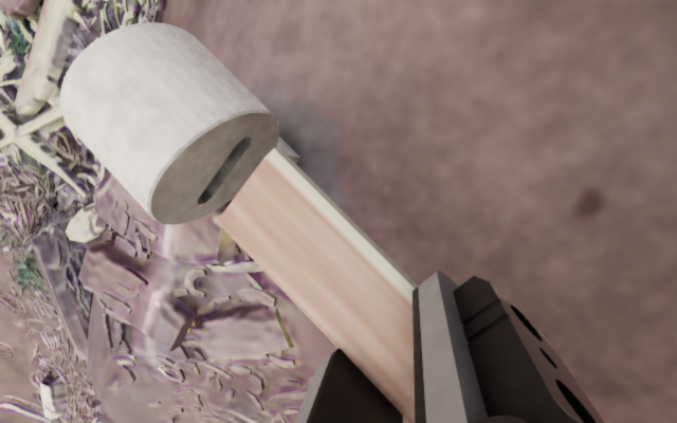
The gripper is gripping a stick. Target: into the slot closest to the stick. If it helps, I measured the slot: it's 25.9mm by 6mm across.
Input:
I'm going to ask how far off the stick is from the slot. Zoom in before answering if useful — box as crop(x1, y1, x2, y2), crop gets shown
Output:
crop(160, 0, 540, 380)
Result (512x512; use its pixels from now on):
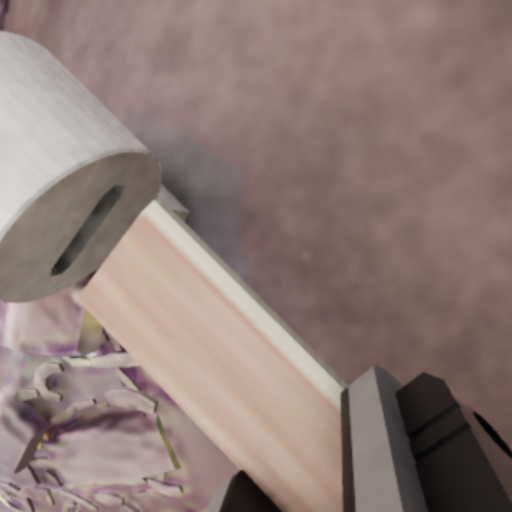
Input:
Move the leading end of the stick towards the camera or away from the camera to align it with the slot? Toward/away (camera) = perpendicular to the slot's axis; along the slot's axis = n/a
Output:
Away
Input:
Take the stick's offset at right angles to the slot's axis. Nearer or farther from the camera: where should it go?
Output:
farther
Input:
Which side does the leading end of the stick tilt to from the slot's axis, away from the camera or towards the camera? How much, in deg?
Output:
1 degree towards
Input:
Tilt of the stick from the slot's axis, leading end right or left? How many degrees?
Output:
0 degrees
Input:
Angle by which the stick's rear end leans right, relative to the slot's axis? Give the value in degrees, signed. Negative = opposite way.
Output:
0
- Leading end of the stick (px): (118, 252)
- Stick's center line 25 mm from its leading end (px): (216, 352)
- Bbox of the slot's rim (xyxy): [51, 184, 122, 275]
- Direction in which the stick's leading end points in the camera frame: [-0.71, -0.71, 0.07]
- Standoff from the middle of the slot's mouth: 12 mm
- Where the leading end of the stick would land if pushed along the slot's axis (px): (72, 205)
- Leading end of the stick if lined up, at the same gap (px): (125, 273)
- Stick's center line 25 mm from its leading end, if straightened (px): (215, 352)
